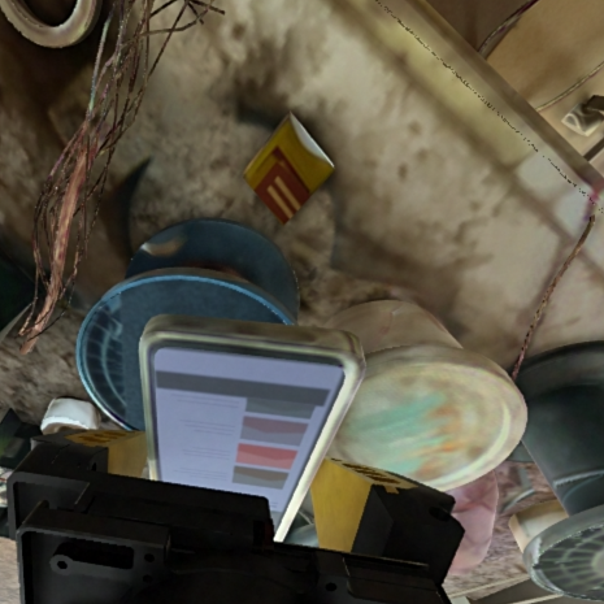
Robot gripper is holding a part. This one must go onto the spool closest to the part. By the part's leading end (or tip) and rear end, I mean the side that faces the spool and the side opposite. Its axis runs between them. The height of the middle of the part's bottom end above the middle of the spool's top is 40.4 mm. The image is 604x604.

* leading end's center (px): [228, 452]
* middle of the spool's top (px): [190, 378]
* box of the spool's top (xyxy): [81, 278, 303, 445]
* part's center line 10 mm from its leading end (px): [227, 470]
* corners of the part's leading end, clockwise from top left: [135, 307], [369, 333], [277, 529], [159, 512]
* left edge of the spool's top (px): [82, 362]
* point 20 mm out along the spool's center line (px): [185, 403]
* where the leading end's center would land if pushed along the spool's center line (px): [233, 396]
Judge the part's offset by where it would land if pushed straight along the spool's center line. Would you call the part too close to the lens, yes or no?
No
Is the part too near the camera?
No
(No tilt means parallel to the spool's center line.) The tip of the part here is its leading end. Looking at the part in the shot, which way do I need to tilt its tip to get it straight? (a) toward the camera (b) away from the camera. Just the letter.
b
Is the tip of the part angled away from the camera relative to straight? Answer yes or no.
no
